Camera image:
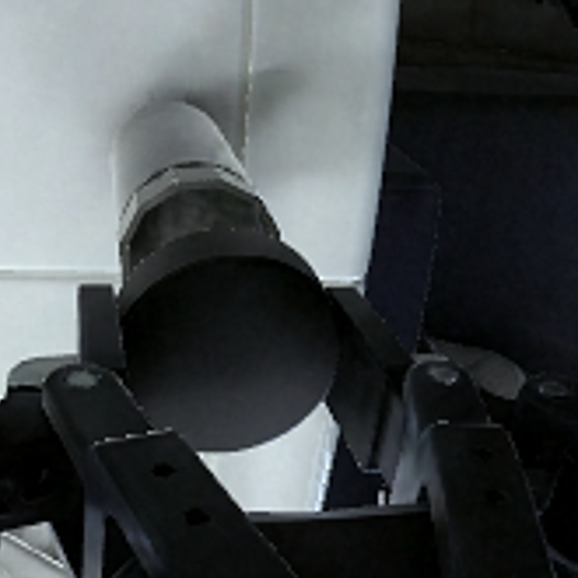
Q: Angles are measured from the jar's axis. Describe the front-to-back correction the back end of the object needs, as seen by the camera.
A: Leaning toward the camera
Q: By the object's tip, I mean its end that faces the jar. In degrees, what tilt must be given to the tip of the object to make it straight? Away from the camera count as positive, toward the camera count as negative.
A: +4°
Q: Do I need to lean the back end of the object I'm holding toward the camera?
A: Yes.
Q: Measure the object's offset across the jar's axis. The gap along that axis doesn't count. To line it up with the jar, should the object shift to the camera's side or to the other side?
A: the camera's side
